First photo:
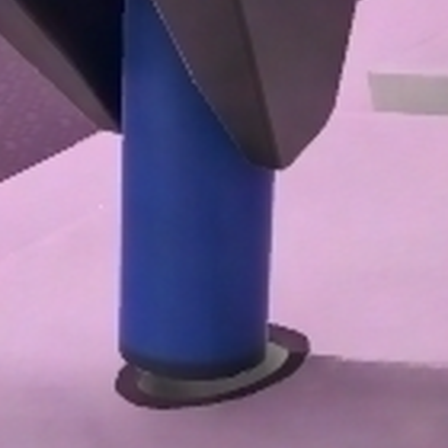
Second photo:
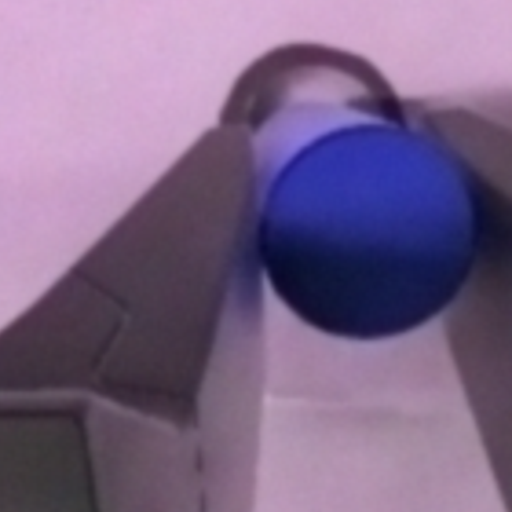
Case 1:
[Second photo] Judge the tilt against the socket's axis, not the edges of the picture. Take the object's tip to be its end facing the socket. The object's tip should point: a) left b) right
b

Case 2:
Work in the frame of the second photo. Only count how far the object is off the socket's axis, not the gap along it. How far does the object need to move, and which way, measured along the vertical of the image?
3.1 mm toward the top

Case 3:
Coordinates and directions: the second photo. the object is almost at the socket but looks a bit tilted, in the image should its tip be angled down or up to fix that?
its tip should be angled up.
